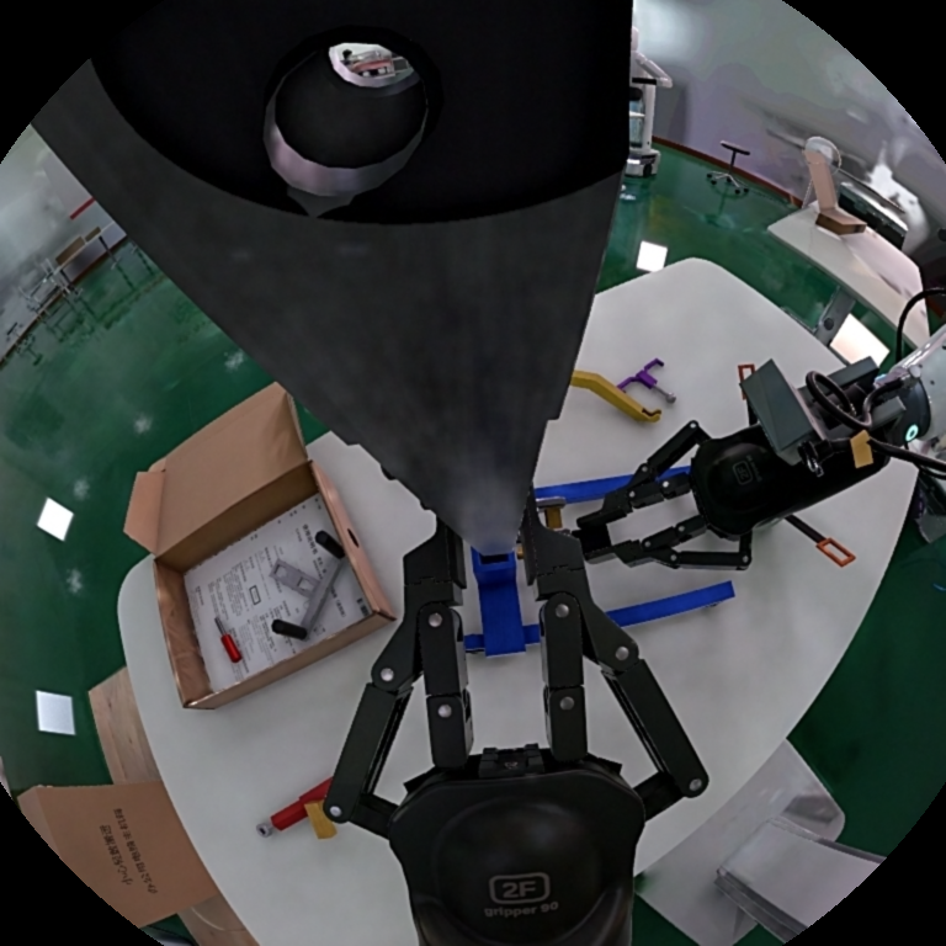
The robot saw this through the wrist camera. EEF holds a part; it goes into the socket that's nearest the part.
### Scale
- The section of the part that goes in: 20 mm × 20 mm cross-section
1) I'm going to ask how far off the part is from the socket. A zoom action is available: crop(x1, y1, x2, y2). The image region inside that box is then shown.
crop(400, 470, 570, 640)
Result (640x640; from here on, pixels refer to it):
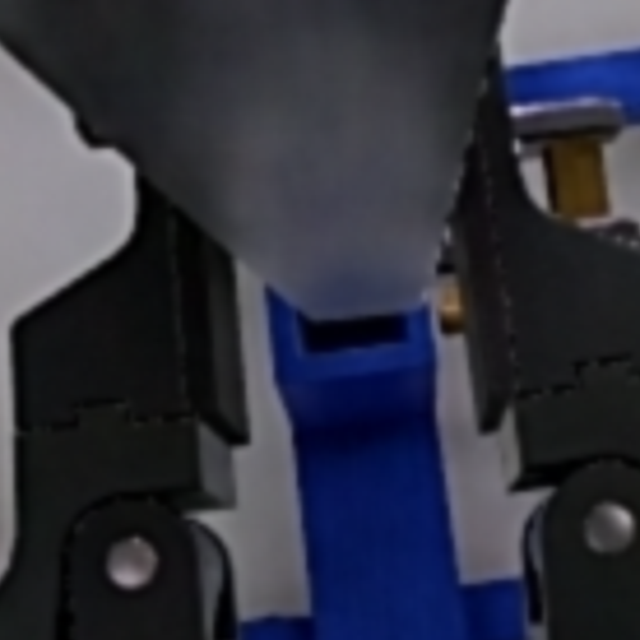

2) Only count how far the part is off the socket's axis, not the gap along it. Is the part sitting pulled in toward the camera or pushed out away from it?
Pulled in toward the camera, 5.0 mm.

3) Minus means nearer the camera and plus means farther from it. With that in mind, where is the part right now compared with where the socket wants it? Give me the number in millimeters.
-5.0 mm

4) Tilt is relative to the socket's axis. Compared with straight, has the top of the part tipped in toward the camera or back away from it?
It has tipped 14 degrees in toward the camera.

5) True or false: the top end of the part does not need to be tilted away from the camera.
False

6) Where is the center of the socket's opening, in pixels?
(346, 298)

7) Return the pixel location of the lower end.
(360, 260)

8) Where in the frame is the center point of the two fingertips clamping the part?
(312, 13)

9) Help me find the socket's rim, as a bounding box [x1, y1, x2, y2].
[287, 241, 407, 356]

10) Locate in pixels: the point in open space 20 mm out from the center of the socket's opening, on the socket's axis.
(341, 265)

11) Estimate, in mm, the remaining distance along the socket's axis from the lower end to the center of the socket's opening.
Can't tell exactly from this far: probably 15 to 45 mm. A closer look would help.

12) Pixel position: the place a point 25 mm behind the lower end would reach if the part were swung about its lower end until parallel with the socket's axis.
(354, 207)

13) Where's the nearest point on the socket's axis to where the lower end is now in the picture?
(337, 236)

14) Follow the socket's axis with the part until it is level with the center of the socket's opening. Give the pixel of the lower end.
(367, 319)

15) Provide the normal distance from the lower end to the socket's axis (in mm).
6.1
